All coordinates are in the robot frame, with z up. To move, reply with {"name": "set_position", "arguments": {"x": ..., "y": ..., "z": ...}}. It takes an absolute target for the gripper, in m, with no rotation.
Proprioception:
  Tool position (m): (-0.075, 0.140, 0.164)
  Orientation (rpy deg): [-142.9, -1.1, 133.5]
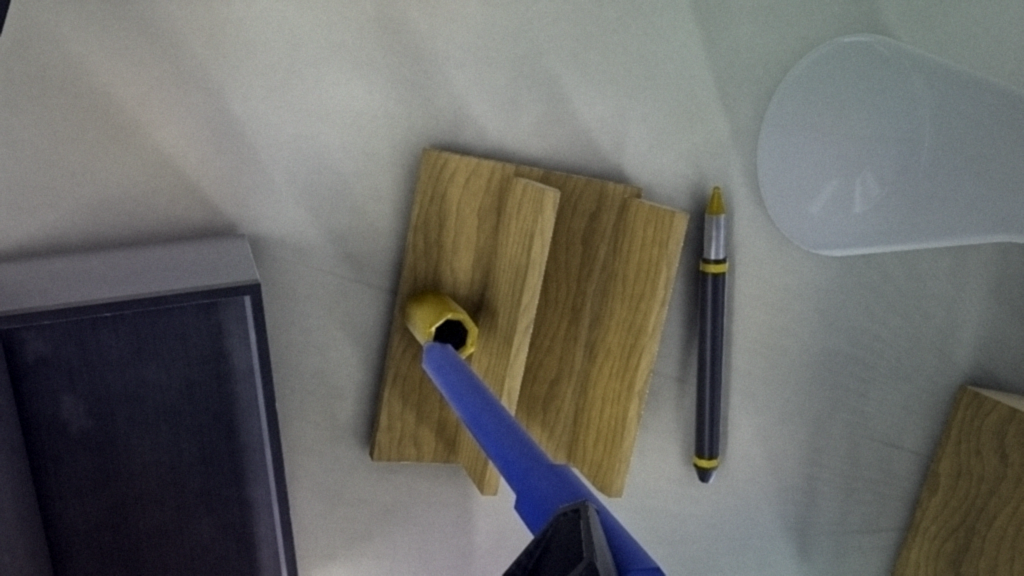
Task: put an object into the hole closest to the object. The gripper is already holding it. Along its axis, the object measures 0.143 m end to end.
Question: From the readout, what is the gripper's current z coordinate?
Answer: 0.164 m

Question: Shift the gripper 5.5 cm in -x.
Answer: {"name": "set_position", "arguments": {"x": -0.130, "y": 0.140, "z": 0.164}}
